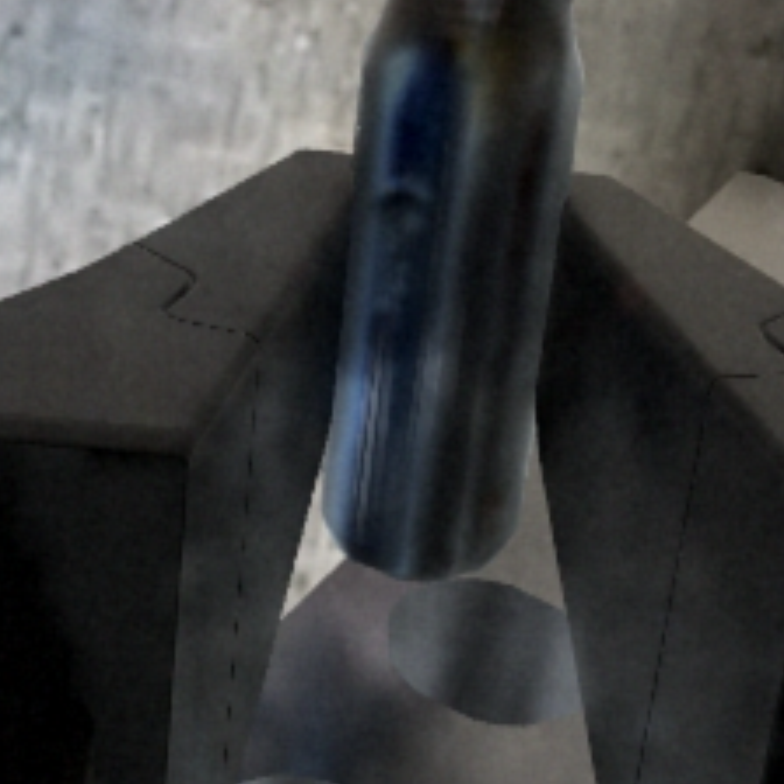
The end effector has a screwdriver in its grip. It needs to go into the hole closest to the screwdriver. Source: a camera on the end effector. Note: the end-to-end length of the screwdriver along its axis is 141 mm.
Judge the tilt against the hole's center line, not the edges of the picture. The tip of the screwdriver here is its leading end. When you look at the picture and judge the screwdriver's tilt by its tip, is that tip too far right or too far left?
The tip is too far right.

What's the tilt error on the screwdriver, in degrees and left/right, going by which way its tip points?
6° right

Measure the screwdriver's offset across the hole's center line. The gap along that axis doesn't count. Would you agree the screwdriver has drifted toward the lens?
No

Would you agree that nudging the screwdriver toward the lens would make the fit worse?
No

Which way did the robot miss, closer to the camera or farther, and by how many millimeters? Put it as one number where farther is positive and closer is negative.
+5.8 mm

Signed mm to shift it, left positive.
-7.4 mm
